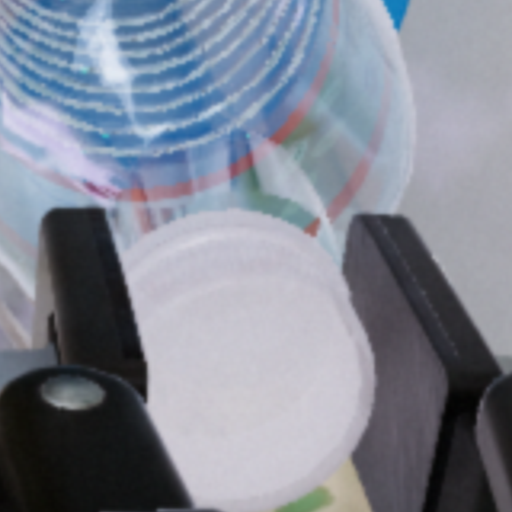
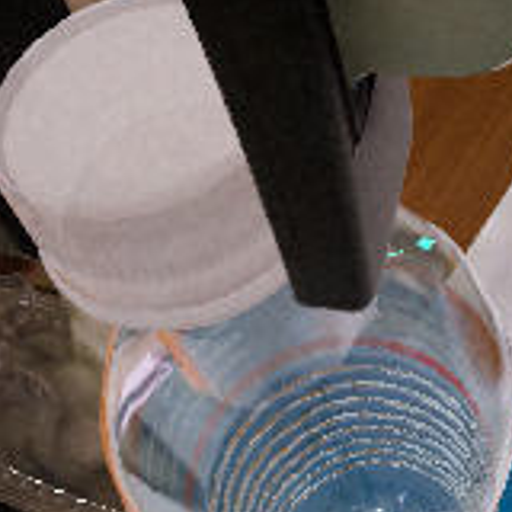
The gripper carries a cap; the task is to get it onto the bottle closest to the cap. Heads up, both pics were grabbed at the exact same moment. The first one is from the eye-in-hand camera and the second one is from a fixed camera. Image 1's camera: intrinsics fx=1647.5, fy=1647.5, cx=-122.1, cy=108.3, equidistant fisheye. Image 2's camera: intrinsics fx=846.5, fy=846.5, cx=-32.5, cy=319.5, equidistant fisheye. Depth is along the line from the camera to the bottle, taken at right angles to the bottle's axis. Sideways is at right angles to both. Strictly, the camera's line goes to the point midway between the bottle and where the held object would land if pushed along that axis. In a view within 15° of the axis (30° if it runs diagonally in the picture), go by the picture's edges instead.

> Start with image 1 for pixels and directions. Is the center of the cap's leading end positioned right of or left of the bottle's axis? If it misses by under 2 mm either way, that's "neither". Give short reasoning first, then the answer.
Leading end at [220, 336], bottle at [237, 293]
Gap along the axis ≈ 6.9 mm
Pushed straight on, it lands at [210, 305]
Its miss has a component of 29.1 px left
Scale that way ≈ 9.28 px/mm
Offset = 29.1 / 9.28 = 3.1 mm
=> left
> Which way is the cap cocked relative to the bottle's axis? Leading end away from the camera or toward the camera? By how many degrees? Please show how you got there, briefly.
If it were straight, the cap would be seen about 31° from end-on
It's seen about 27° from end-on
Its back end leans 31 - 27 = 4° toward the camera, so its leading end points away from the camera
=> 4 deg away
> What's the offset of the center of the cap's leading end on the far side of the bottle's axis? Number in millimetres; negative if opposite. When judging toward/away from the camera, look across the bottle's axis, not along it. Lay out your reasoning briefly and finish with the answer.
Image 1: leading end at [220, 336], bottle at [237, 293]
Image 2: leading end at [181, 197], bottle at [232, 227]
Let g be the gap along the axis, d the offset away from image 1's camera, and s the offset to the right in image 1
s ≈ -3.1 mm
In image 1 it looks 3.6 mm out along the axis: 0.49 g + 0.87 d + 0.02 s = 3.6
In image 2 it looks 4.4 mm out along the axis: 0.58 g - 0.79 d - 0.21 s = 4.4
Solving: g = 6.9 mm, d = 0.3 mm
=> 0.3
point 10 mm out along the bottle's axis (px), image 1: [252, 339]
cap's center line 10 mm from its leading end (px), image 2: [148, 125]
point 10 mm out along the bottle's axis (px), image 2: [204, 168]
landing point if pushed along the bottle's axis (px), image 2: [201, 236]
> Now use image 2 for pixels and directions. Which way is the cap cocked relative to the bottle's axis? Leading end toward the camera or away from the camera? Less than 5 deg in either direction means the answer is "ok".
ok
